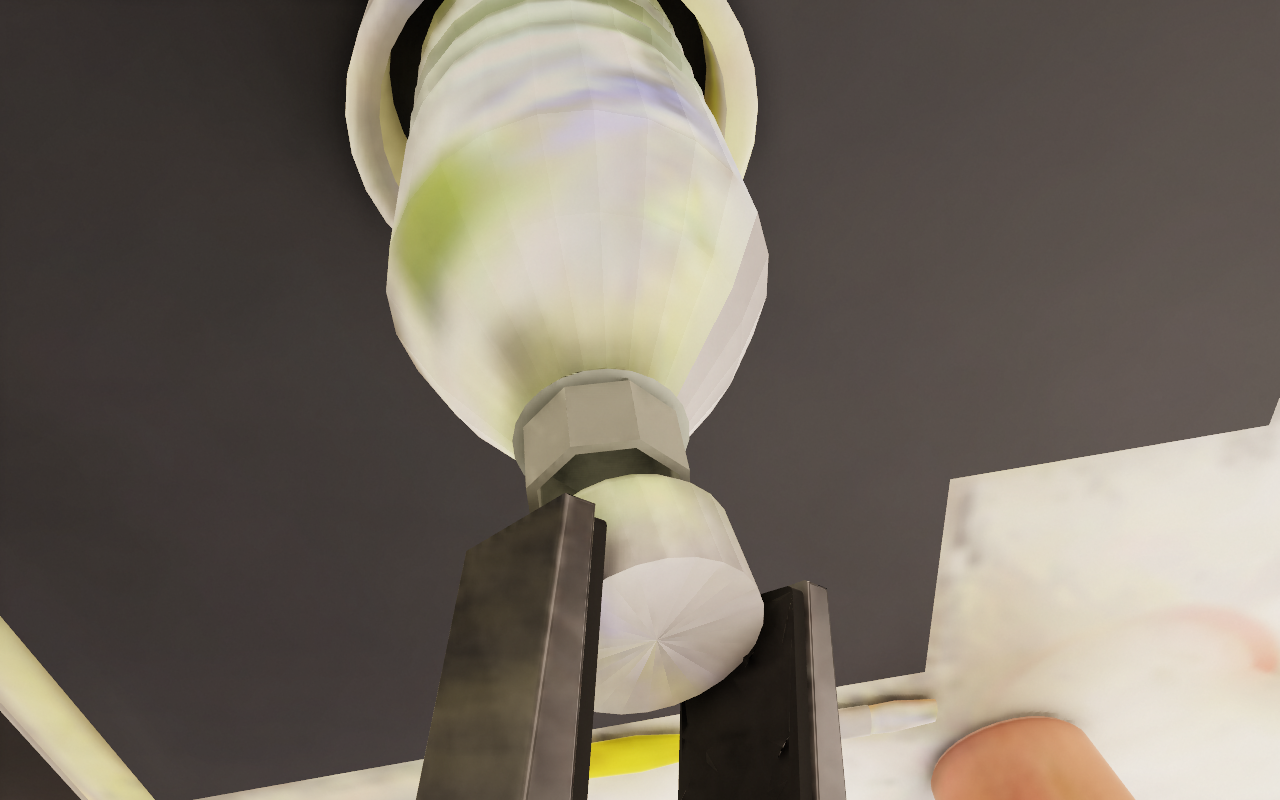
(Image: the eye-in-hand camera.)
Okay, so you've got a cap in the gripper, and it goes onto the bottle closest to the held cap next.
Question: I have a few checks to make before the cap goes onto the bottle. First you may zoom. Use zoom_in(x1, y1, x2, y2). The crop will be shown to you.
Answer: zoom_in(420, 310, 760, 650)
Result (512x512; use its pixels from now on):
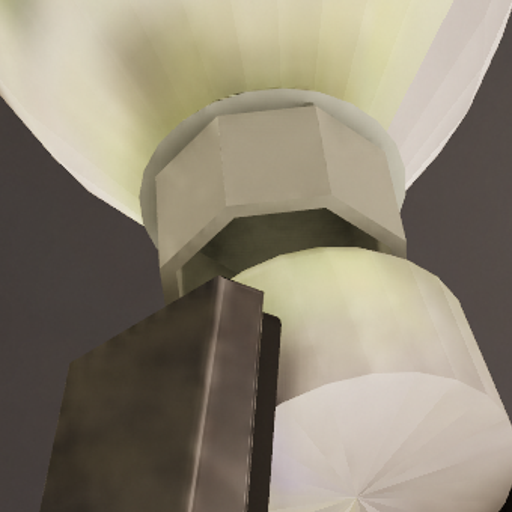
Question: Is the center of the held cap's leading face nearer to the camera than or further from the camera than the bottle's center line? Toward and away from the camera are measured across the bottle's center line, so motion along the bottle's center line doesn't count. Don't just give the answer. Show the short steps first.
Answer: Leading end at [308, 358], bottle at [284, 292]
Gap along the axis ≈ 3.8 mm
Pushed straight on, it lands at [303, 327]
Its miss has a component of 38.1 px further from the camera
Scale that way ≈ 7.74 px/mm
Offset = 38.1 / 7.74 = 4.9 mm
So: further
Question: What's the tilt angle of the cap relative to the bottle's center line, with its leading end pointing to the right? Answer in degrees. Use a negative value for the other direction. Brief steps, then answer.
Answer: Leading end at [308, 358]
10 mm back along its center line: [336, 439]
If it were straight, that would be at [320, 445]
The difference has a component of 16.5 px to the right
At about 11.79 px/mm, that's 16.5 / 11.79 = 1.4 mm
Its tail end leans asin(1.4 / 10) = 8° that way, so its leading end points to the left
So: -8
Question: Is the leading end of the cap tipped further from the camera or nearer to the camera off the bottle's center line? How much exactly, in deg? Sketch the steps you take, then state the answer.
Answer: Leading end at [308, 358]
10 mm back along its center line: [336, 439]
If it were straight, that would be at [320, 445]
The difference has a component of 1.8 px nearer to the camera
At about 7.63 px/mm, that's 1.8 / 7.63 = 0.2 mm
Its tail end leans asin(0.2 / 10) = 1° that way, so its leading end points further from the camera
So: further, 1 degree
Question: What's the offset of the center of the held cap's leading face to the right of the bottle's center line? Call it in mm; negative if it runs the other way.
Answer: +1.2
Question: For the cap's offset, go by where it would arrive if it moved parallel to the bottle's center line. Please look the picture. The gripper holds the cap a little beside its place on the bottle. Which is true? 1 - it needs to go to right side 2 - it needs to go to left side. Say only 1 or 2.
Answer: 2
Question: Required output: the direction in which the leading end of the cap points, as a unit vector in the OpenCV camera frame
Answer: [-0.25, -0.57, 0.78]
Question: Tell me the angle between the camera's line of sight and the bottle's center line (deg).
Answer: 45 degrees
